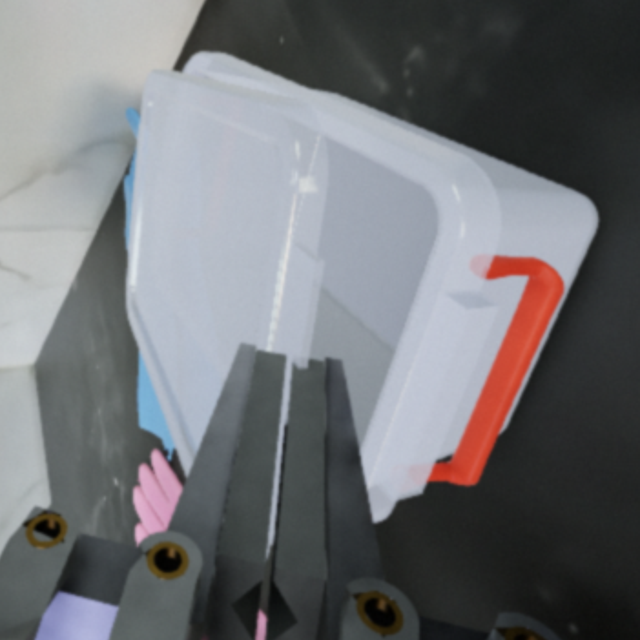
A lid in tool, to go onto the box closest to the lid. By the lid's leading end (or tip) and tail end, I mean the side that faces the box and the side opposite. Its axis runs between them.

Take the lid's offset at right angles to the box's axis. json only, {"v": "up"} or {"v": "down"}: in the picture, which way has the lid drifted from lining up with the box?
{"v": "down"}
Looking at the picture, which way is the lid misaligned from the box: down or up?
Down
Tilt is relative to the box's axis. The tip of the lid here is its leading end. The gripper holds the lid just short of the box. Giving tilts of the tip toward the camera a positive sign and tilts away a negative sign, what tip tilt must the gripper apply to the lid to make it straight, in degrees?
-10°
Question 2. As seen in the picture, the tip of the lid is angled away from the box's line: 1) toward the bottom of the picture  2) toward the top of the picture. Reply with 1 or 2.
1
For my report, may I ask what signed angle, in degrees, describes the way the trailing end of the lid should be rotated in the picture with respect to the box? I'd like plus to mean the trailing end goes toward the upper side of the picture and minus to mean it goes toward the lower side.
-3°
